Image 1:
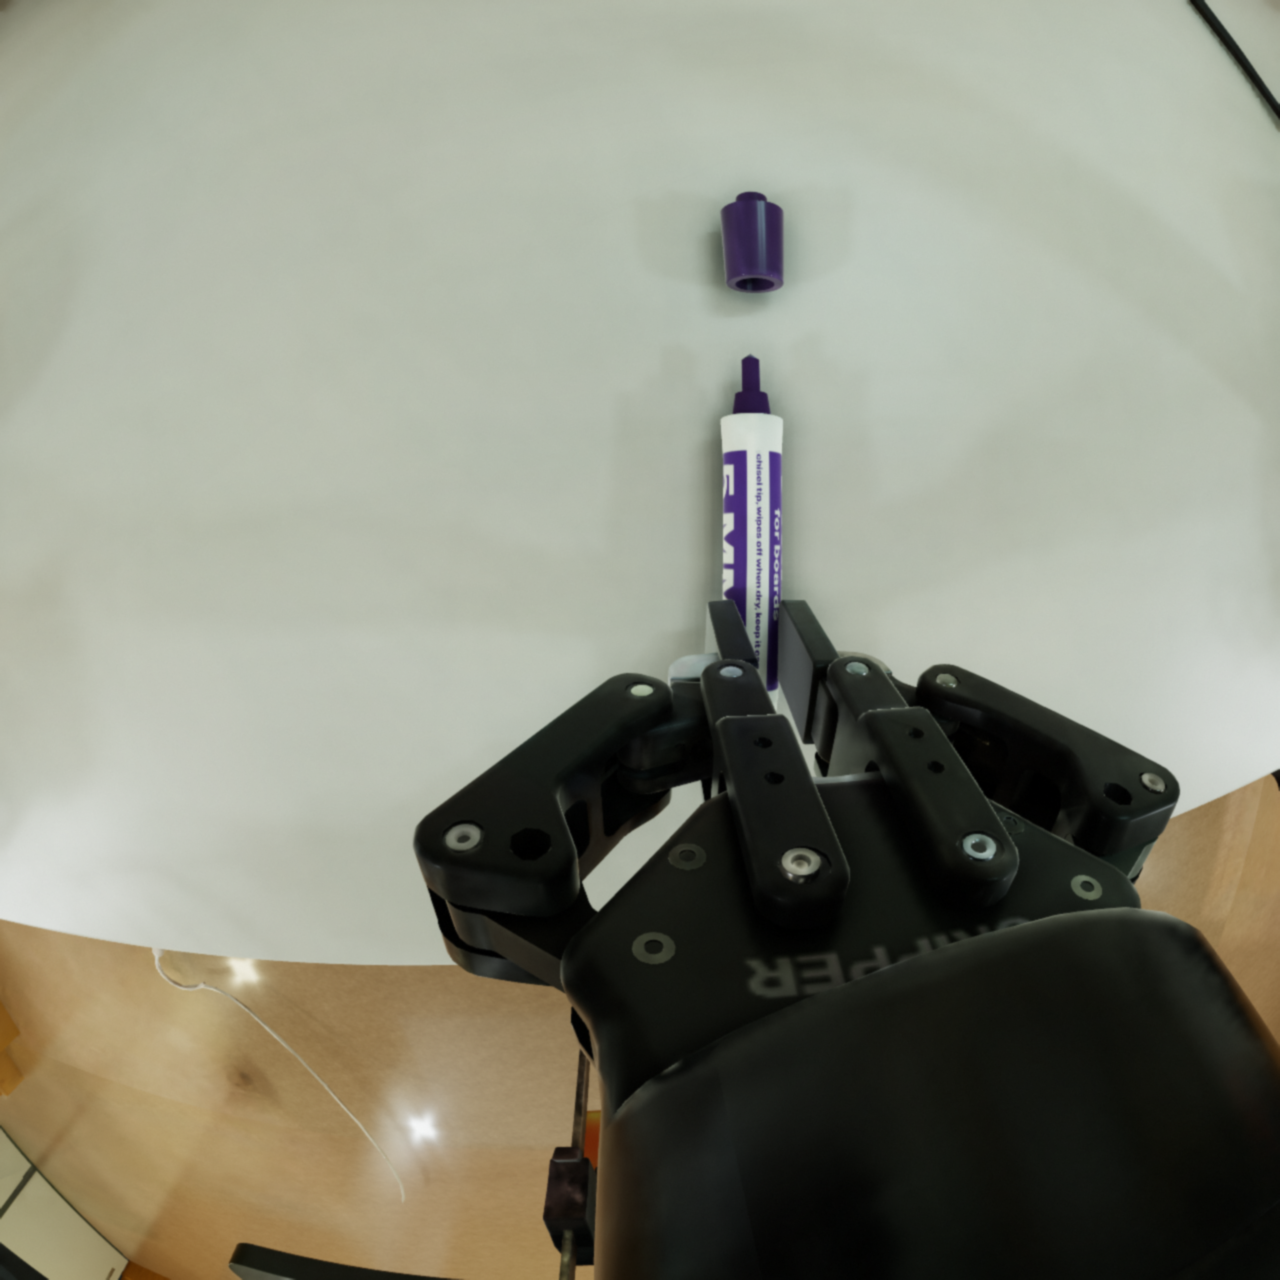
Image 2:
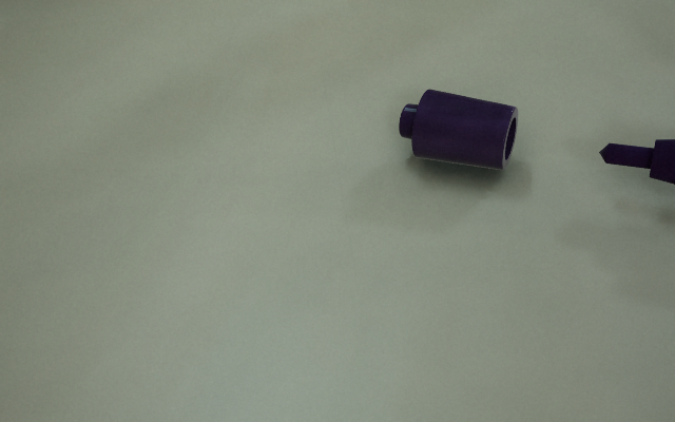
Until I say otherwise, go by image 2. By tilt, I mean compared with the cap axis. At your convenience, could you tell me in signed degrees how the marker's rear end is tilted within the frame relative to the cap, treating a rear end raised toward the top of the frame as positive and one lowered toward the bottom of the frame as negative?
+3°
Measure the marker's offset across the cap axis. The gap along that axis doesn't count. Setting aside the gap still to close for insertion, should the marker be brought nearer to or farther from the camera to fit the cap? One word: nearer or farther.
farther
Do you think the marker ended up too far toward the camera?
Yes
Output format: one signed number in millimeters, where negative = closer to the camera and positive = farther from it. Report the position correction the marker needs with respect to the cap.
2.9
